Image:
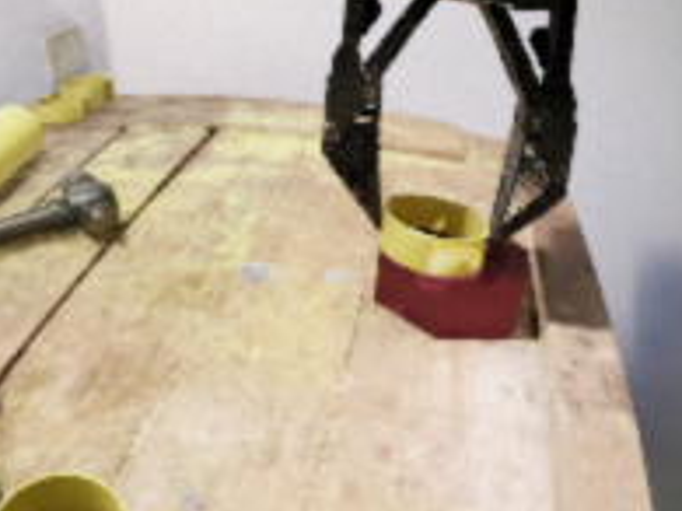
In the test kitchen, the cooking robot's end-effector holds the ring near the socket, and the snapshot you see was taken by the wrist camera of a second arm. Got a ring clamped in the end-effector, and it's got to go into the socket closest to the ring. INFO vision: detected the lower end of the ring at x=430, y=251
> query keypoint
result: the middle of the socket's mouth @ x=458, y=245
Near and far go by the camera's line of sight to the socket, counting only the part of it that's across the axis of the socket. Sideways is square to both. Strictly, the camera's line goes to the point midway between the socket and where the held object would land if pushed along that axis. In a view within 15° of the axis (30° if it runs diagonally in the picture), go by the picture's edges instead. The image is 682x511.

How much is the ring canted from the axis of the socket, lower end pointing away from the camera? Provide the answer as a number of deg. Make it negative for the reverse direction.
+3
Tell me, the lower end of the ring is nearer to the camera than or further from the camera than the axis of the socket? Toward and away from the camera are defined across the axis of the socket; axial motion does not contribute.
Nearer
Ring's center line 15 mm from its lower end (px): x=435, y=225
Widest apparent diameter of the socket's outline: 109 px
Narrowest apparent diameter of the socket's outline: 42 px
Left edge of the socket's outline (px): x=405, y=233
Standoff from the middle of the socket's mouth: 4.5 mm
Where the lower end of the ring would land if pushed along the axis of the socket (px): x=429, y=258
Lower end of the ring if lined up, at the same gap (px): x=459, y=238
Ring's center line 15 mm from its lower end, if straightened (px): x=434, y=224
